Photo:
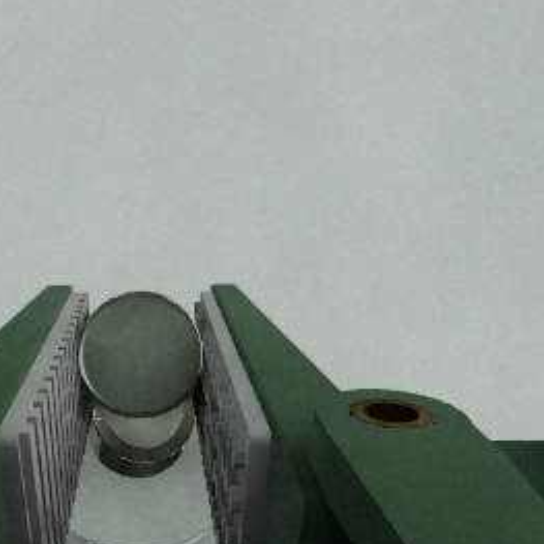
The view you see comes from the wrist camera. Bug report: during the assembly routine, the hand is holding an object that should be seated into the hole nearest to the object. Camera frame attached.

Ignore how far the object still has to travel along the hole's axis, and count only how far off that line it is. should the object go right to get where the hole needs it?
no
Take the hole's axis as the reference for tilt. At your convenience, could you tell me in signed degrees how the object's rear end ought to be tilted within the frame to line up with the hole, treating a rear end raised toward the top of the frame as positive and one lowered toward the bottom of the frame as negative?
+8°
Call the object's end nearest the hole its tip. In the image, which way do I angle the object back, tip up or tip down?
Tip down
